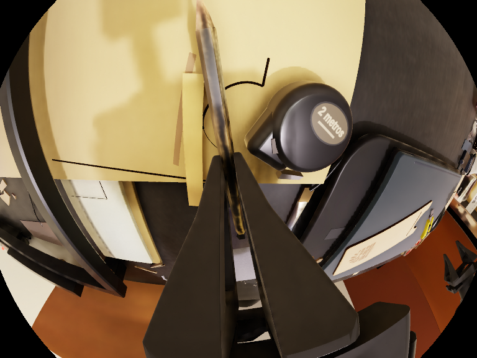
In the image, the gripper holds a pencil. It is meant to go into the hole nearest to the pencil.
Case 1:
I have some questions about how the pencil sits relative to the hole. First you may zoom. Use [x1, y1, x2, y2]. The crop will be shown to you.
[190, 170, 290, 270]
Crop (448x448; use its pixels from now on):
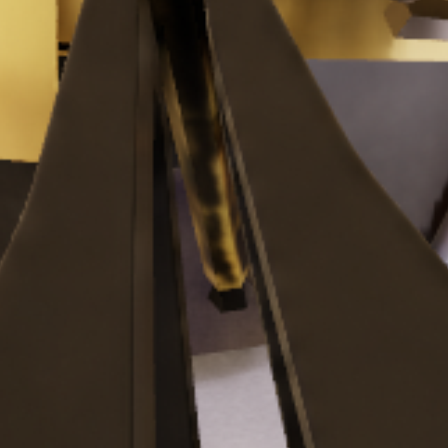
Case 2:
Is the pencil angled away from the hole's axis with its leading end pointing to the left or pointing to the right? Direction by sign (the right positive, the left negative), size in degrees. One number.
0
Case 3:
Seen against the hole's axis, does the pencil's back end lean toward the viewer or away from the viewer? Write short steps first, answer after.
Leading end at x=227, y=272
50 mm back along its center line: x=185, y=48
If it were straight, that would be at x=179, y=17
The difference has a component of 28.8 px toward the viewer
At about 4.77 px/mm, that's 28.8 / 4.77 = 6.0 mm
Its back end leans asin(6.0 / 50) = 7° that way, so its leading end points away from the viewer
Answer: toward
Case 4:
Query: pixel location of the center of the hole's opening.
x=231, y=293
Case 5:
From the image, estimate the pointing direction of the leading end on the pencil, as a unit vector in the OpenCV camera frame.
[0.11, 0.74, 0.67]
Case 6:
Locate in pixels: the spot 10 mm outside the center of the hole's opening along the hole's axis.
x=224, y=255
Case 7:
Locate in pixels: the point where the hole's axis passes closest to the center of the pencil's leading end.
x=228, y=280
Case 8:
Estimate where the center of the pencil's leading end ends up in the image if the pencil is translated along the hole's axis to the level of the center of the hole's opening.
x=229, y=285
